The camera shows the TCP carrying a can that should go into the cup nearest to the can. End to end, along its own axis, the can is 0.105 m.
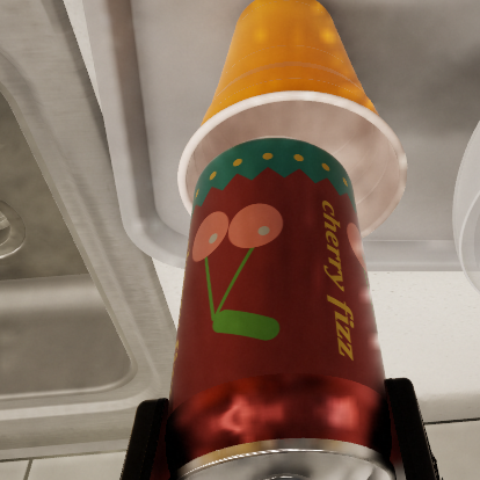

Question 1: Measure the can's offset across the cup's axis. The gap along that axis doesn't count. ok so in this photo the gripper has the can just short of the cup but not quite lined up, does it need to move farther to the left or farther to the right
farther to the right
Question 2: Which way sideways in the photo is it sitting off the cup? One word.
left
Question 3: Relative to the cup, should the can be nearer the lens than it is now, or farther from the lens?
Farther
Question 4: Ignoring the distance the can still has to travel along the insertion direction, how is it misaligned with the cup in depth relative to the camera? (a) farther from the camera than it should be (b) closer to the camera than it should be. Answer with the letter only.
b
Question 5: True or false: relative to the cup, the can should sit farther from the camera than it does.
True
